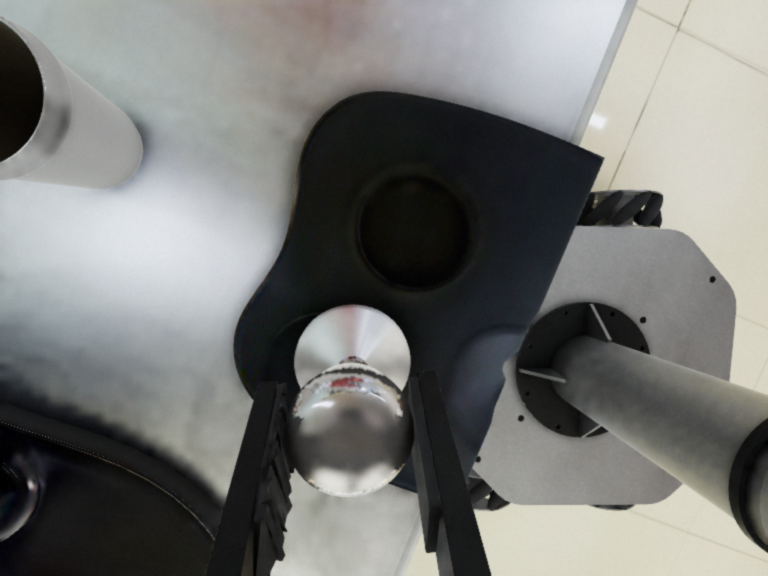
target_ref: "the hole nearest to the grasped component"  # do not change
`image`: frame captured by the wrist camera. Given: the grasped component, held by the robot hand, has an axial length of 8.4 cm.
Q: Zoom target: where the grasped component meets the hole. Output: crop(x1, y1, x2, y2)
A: crop(150, 110, 510, 470)
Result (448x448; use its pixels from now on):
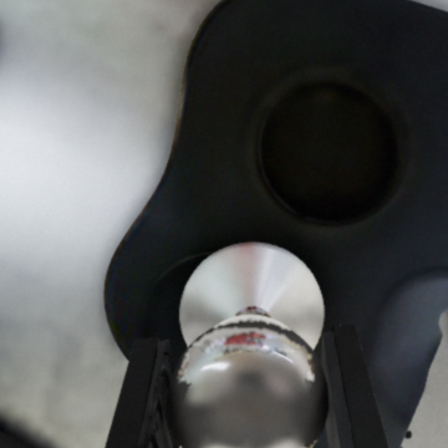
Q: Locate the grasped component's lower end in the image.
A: (252, 311)
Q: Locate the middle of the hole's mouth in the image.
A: (217, 328)
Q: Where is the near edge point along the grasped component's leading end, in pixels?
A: (266, 243)
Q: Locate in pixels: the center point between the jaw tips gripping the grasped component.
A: (249, 367)
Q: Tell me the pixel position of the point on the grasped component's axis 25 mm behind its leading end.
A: (251, 333)
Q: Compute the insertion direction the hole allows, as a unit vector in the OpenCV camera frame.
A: [-0.06, -0.08, 1.00]
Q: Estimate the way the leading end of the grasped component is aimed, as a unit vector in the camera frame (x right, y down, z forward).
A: [-0.06, -0.15, 0.99]
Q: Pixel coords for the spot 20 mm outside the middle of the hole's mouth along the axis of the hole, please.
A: (212, 342)
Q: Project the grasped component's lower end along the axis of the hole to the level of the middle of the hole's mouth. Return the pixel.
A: (253, 304)
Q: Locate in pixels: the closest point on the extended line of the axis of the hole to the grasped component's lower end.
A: (214, 335)
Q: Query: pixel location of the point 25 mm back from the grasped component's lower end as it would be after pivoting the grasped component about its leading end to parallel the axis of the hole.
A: (251, 328)
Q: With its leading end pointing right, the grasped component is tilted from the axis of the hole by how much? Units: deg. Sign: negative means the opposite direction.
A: -1
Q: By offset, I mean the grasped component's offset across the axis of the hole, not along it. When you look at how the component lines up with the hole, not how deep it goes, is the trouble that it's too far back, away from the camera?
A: No
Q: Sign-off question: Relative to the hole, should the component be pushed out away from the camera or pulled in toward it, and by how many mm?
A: Out away from the camera, 12.9 mm
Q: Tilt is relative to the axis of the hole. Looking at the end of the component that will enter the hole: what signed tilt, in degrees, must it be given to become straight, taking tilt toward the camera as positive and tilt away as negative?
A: -4°
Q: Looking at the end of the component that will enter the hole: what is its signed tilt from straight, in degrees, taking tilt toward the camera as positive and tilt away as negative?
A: 4°
